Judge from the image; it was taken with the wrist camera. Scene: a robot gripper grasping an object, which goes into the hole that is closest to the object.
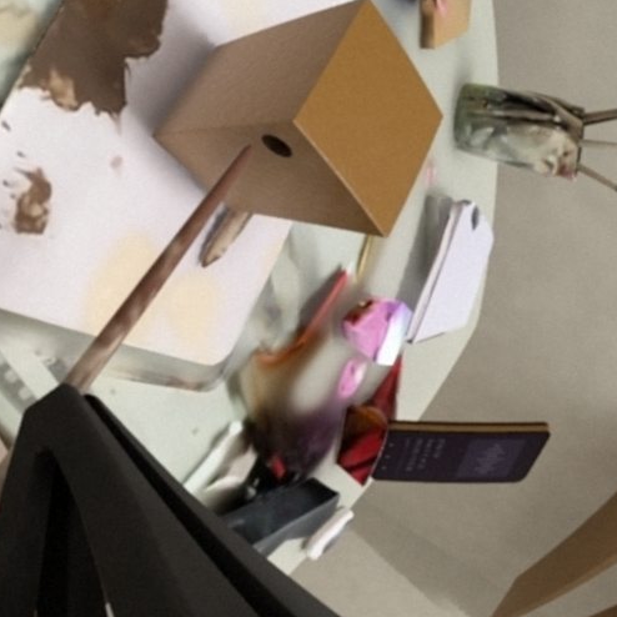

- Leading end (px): (251, 146)
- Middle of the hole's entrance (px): (276, 146)
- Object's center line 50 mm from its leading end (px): (123, 320)
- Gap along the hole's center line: 4 mm
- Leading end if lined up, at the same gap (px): (269, 158)
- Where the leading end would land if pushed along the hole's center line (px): (259, 134)
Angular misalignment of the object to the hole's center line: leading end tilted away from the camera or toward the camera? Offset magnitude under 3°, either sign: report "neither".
neither
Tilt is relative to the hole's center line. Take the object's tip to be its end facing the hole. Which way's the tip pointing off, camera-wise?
Toward the camera.
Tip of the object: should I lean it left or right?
Left.
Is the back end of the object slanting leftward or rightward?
It slants leftward.
